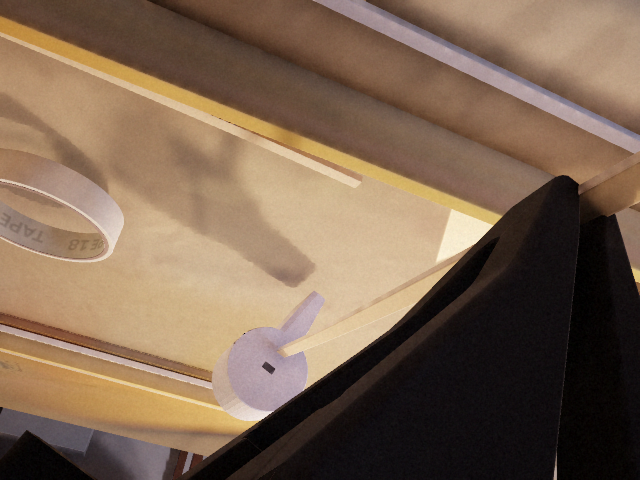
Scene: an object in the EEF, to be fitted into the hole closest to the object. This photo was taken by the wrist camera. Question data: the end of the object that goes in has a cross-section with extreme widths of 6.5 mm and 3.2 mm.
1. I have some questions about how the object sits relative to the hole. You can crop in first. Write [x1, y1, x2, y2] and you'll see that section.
[230, 310, 330, 410]
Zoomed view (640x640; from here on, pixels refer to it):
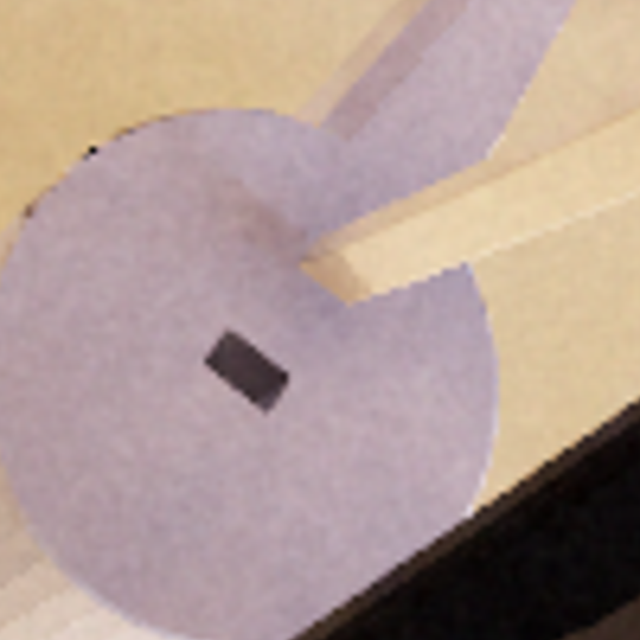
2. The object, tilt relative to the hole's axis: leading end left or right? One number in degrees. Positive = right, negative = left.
7
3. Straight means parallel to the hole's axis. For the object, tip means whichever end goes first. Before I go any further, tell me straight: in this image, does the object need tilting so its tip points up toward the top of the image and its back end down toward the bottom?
No
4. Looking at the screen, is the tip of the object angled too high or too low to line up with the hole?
Too high
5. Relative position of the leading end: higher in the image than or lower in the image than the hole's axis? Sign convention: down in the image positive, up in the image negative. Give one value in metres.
-0.009
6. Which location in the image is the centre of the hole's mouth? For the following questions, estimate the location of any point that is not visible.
(247, 370)
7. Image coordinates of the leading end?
(333, 271)
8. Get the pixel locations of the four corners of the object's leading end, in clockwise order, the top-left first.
(316, 236), (370, 276), (349, 306), (295, 265)
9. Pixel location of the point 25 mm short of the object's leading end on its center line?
(394, 241)
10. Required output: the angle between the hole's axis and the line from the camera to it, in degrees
21
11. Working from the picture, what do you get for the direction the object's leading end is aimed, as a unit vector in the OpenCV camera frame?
[-0.26, 0.28, 0.92]
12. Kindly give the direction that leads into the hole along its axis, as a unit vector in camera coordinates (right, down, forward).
[-0.38, 0.40, 0.83]
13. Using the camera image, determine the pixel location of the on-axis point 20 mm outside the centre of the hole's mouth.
(322, 319)
